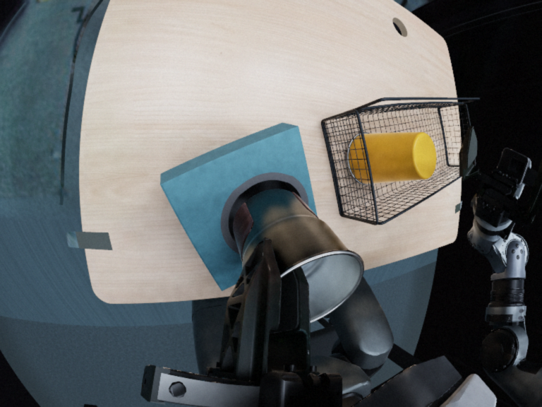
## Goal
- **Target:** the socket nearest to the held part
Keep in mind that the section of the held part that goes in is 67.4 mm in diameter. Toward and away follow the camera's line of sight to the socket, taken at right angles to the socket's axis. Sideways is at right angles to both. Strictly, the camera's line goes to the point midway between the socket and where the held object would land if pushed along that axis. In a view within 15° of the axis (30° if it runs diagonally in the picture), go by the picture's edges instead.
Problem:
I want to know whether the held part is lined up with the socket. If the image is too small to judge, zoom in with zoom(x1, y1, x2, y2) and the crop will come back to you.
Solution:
zoom(180, 100, 390, 310)
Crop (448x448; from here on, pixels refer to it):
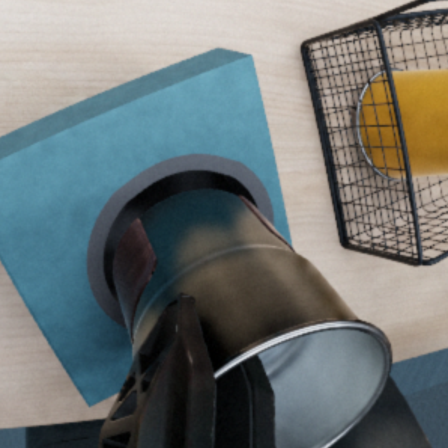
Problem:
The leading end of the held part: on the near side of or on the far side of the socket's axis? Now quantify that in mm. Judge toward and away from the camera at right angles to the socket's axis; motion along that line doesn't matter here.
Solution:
Near side, 1 mm
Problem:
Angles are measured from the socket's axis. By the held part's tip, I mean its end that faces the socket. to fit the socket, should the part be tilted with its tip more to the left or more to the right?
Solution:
left
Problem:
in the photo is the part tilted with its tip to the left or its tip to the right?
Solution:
right
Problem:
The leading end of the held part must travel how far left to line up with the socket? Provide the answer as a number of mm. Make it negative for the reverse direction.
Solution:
0
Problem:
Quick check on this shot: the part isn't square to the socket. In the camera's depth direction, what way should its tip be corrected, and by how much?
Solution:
Away from the camera, 4°
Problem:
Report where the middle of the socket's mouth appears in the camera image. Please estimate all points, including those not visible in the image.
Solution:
(187, 251)
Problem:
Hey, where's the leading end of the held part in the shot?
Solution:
(190, 256)
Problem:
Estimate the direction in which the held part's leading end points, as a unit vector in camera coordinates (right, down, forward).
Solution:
[-0.33, -0.52, 0.79]
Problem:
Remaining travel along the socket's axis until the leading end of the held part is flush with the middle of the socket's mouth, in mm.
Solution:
5 mm
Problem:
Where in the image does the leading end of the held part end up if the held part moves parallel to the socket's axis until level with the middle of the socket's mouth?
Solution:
(185, 250)
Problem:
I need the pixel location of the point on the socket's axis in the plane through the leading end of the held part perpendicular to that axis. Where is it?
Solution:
(192, 256)
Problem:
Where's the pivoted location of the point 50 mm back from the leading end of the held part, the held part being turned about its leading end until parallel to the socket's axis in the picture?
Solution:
(252, 323)
